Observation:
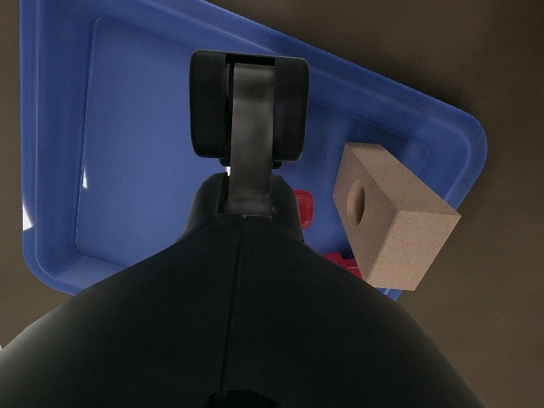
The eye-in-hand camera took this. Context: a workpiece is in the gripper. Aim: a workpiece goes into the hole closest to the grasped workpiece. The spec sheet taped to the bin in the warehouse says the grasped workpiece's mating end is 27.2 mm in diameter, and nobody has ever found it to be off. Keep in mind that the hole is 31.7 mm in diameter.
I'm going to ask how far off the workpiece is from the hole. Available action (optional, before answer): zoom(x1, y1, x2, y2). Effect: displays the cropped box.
zoom(270, 140, 380, 250)
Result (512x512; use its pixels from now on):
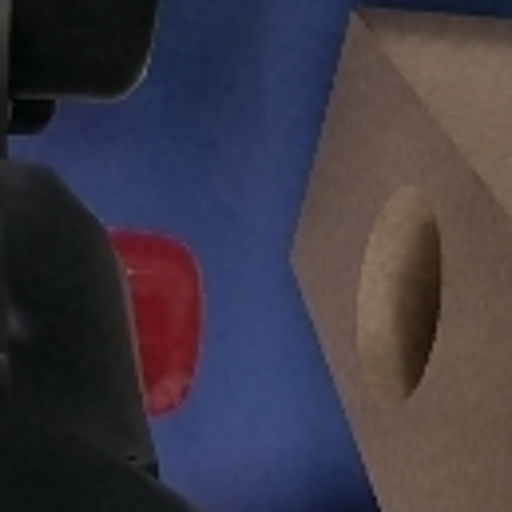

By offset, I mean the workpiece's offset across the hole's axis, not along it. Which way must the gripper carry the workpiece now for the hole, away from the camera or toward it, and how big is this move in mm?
Toward the camera, 3.4 mm.

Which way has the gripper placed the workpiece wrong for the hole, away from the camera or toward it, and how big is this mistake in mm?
Away from the camera, 3.4 mm.

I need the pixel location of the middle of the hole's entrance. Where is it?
[395, 297]

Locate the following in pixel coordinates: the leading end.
[190, 327]

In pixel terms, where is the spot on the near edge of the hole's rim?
[441, 298]

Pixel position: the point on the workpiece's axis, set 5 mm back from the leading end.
[156, 325]

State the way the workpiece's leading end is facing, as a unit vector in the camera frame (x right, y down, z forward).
[1.00, 0.07, 0.03]

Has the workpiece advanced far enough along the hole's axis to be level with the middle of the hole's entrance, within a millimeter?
no

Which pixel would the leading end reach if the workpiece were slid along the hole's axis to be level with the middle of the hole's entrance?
[382, 344]

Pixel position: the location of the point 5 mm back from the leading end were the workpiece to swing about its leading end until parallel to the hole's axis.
[156, 324]
